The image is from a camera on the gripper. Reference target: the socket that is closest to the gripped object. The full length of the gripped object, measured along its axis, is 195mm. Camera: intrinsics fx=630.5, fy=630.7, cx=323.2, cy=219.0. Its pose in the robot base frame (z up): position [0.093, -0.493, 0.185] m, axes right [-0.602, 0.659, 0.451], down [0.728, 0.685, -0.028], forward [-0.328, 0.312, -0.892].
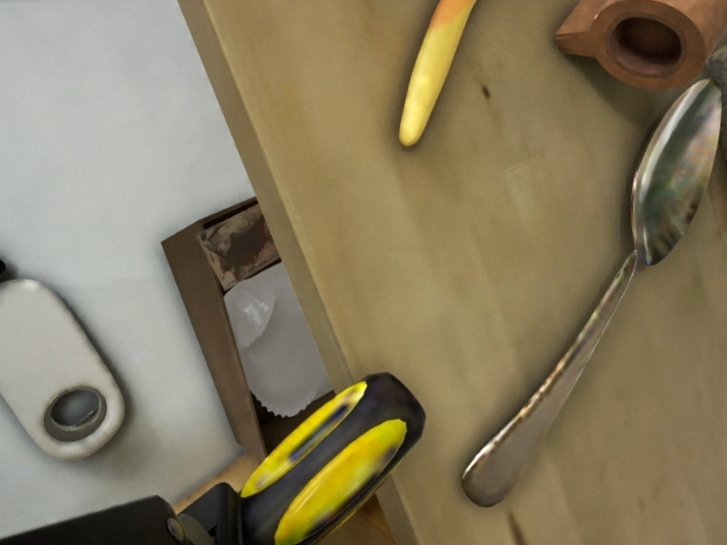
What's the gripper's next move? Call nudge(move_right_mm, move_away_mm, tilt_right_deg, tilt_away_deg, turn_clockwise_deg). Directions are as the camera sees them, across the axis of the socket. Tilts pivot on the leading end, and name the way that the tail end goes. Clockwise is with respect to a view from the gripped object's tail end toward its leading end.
nudge(0.3, -9.8, 12, 2, 0)

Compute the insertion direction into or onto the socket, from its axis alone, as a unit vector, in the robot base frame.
[-1.00, 0.00, 0.00]

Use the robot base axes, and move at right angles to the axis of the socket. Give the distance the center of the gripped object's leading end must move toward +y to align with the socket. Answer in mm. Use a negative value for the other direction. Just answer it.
-5.3

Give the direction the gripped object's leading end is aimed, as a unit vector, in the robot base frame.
[-0.98, 0.18, 0.09]

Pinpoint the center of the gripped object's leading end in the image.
(406, 392)

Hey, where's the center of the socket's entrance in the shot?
(644, 46)

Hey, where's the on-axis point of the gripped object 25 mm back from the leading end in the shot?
(345, 451)

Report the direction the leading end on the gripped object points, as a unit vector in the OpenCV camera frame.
[0.75, -0.59, 0.29]

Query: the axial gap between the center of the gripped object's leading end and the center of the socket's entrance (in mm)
152.8 mm

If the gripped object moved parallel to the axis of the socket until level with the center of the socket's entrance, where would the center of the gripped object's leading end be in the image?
(631, 63)

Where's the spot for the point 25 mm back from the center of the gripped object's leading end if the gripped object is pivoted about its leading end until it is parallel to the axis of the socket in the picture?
(358, 464)

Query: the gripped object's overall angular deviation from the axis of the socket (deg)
12°
